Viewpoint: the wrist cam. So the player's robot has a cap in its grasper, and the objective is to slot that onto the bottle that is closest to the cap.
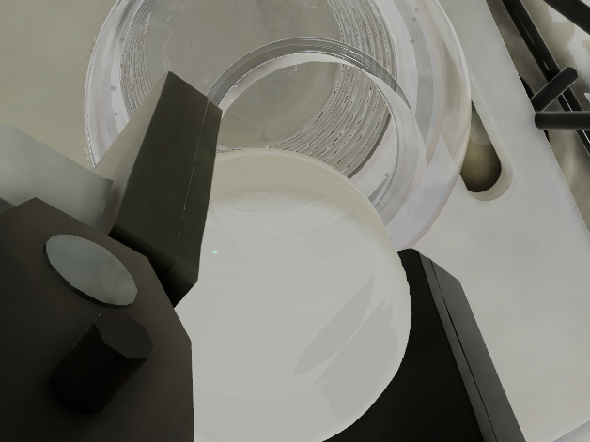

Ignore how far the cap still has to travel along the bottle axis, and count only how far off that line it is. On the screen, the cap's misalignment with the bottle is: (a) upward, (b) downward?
(b) downward
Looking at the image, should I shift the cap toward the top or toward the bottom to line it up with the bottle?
Shift it toward the top of the image.
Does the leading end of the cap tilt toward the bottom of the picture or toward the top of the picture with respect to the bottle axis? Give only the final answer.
Up
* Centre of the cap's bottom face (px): [259, 278]
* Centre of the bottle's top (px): [306, 155]
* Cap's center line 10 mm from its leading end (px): [265, 319]
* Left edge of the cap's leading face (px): [120, 286]
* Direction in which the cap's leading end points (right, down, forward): [-0.16, -0.27, 0.95]
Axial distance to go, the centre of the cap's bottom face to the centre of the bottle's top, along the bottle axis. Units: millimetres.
Hard to tell when looking along the axis: about 14 to 26 mm. A side view would help.
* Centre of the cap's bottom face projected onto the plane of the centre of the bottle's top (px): [251, 235]
